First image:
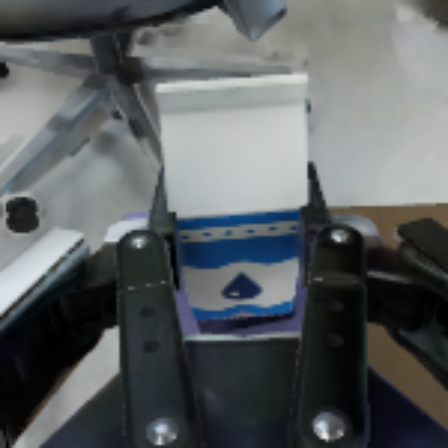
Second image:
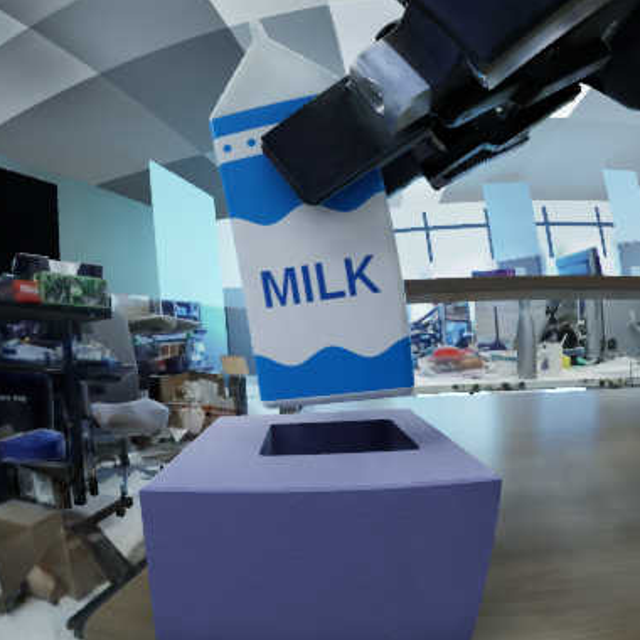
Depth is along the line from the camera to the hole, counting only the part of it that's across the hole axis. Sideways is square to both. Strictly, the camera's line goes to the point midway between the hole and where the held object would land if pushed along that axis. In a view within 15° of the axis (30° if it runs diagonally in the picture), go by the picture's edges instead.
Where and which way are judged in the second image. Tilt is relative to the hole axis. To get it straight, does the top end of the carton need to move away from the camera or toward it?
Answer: Away
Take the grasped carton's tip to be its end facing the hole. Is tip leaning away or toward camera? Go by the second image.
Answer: away
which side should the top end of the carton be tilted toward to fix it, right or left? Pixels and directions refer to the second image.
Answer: right
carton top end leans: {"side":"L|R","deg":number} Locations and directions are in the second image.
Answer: {"side":"L","deg":4}
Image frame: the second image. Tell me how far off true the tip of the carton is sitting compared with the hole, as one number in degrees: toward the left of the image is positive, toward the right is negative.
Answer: -4°
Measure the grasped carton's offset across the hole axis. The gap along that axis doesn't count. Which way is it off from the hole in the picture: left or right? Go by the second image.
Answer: Right
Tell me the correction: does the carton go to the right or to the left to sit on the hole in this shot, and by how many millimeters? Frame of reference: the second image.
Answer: To the left, 2 millimeters
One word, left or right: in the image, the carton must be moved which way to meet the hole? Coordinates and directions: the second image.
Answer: left
